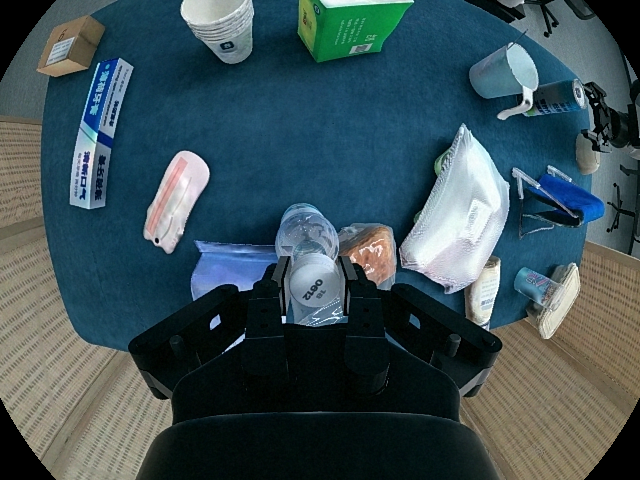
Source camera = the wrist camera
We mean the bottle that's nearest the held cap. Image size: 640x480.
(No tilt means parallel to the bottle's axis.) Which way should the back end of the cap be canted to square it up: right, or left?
It should be canted right.
